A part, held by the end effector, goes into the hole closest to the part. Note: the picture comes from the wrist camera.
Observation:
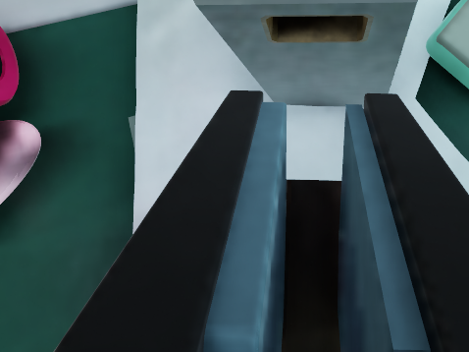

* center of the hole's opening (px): (316, 29)
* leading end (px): (313, 180)
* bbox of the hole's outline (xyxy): [260, 15, 368, 42]
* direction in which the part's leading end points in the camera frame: [0.02, -0.99, 0.16]
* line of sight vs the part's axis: 88 degrees
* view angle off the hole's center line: 71 degrees
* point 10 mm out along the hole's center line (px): (315, 98)
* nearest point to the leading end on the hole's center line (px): (313, 179)
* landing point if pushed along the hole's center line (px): (316, 37)
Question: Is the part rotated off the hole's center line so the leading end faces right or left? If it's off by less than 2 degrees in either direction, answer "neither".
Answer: neither
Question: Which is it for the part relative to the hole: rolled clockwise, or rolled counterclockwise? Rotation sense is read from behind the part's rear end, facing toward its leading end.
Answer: clockwise
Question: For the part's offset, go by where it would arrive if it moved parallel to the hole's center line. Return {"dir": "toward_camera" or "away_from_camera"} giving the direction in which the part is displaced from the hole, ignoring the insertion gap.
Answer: {"dir": "away_from_camera"}
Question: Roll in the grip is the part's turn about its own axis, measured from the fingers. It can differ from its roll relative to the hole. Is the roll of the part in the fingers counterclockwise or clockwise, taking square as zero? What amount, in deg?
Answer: clockwise, 12 degrees
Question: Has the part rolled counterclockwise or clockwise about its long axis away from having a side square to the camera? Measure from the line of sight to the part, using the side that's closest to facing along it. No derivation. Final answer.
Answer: clockwise
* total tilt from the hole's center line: 0 degrees
